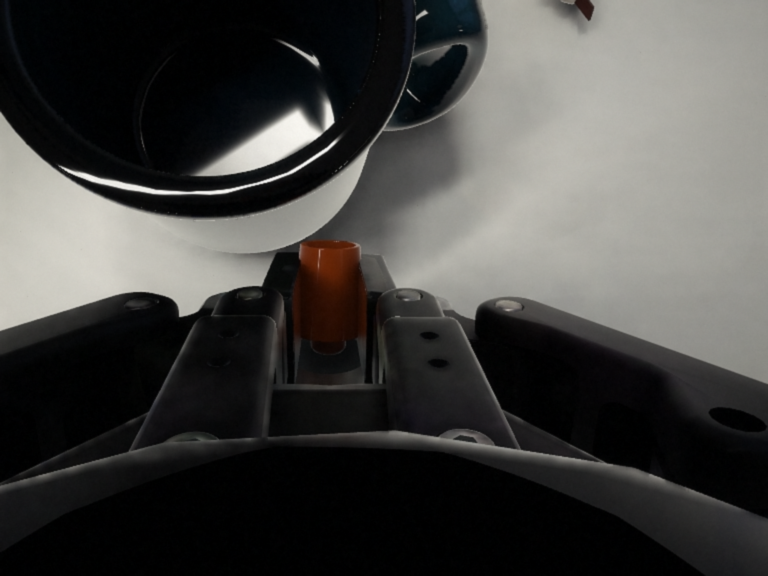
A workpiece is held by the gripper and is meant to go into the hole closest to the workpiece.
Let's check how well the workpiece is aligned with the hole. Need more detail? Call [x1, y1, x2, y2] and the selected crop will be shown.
[230, 170, 470, 410]
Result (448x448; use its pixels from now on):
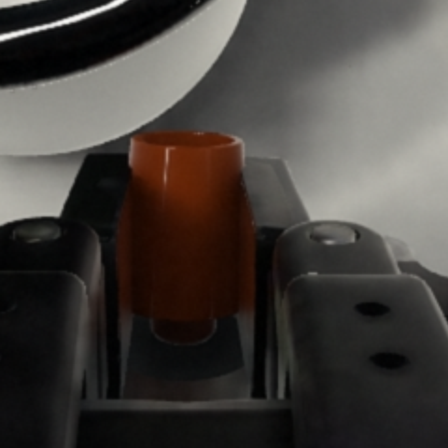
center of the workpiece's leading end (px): (183, 336)
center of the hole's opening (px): (182, 341)
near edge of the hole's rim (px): (181, 380)
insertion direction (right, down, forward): [-0.07, 0.92, 0.39]
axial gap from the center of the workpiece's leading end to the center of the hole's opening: 1.6 mm
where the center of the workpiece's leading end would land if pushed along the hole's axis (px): (182, 346)
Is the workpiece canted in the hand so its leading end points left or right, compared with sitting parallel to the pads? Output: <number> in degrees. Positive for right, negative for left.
-1
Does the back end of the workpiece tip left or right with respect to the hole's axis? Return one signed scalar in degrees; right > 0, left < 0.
-1
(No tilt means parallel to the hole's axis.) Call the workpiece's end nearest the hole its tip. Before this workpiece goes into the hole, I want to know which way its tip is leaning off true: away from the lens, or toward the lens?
Toward the lens
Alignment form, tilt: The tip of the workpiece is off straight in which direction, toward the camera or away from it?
The tip is off straight by 10° toward the camera.
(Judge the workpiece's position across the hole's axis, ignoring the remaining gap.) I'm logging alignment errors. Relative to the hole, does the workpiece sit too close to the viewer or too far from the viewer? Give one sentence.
It sits too close to the viewer.
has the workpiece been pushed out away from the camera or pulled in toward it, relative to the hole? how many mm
pulled in toward the camera, 1.5 mm
